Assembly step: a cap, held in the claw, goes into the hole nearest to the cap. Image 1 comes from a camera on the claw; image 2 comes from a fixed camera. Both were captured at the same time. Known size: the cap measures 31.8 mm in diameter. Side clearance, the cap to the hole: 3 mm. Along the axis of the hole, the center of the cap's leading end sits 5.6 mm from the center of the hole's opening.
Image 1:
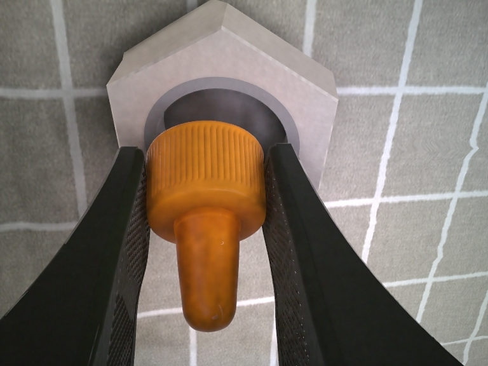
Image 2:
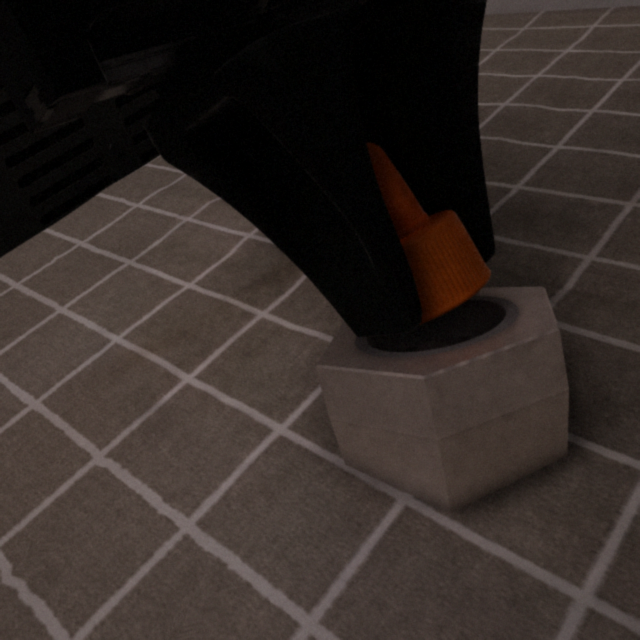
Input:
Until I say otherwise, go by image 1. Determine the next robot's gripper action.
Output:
Tilt the cap's back end 10.4 degrees to the left and 11.5 degrees toward the viewer, pivoting on its leading end. Move the cap 4 mm to the right. Then push it straight in.
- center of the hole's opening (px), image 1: [221, 147]
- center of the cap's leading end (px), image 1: [205, 159]
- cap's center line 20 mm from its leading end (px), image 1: [207, 223]
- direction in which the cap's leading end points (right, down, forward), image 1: [-0.08, -0.81, 0.58]
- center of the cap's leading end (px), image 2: [437, 299]
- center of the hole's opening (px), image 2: [434, 323]
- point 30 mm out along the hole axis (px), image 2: [410, 215]
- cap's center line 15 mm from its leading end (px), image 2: [411, 251]
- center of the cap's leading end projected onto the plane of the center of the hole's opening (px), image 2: [441, 318]
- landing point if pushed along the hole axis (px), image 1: [208, 147]
